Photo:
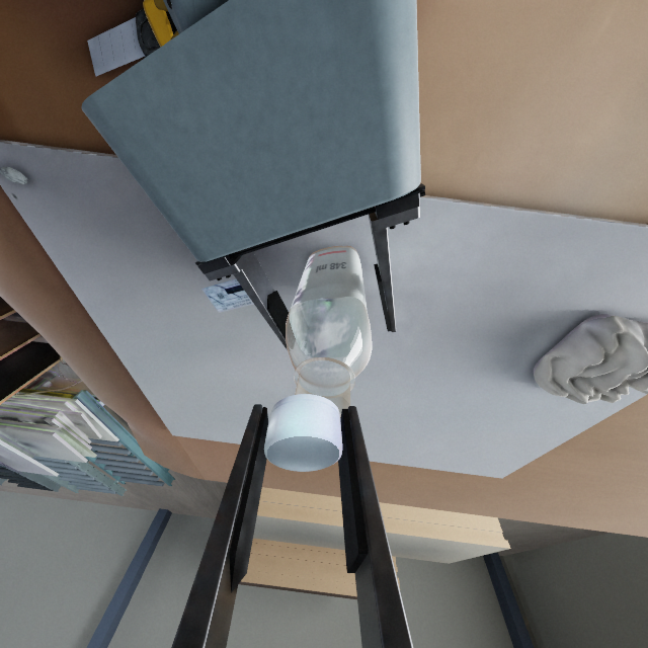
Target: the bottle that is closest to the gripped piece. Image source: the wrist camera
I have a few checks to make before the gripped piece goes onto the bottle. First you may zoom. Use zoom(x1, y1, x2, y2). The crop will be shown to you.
zoom(210, 340, 380, 510)
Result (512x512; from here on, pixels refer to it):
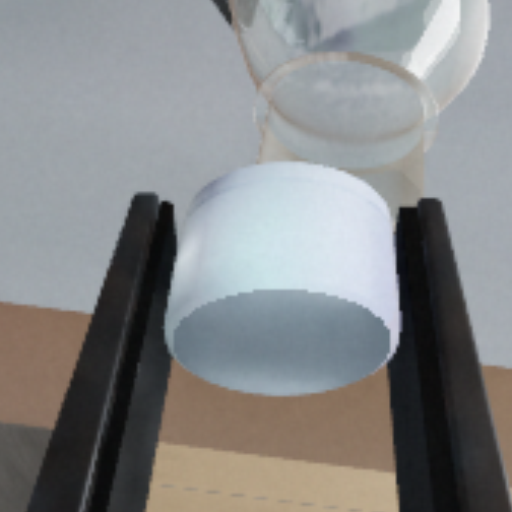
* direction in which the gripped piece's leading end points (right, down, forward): [-0.02, -0.57, 0.82]
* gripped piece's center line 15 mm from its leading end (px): (284, 311)

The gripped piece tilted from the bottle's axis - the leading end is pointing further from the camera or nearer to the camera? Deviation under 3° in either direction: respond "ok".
further

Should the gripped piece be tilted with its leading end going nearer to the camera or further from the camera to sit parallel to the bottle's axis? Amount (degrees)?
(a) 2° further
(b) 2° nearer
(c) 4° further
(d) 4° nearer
d
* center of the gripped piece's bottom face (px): (288, 227)

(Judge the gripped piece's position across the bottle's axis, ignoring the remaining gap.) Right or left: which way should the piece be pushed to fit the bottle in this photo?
It should be pushed to the right.
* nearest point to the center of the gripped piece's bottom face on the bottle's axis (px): (334, 233)
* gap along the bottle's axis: 5.7 mm
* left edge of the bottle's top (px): (250, 193)
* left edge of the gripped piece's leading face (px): (184, 223)
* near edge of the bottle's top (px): (345, 152)

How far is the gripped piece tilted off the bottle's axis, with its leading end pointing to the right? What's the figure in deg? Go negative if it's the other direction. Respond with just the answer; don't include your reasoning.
-6

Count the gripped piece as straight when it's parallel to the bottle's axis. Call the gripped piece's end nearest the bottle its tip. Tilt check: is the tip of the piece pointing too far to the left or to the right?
left
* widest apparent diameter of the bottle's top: 174 px
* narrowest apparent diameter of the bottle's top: 96 px
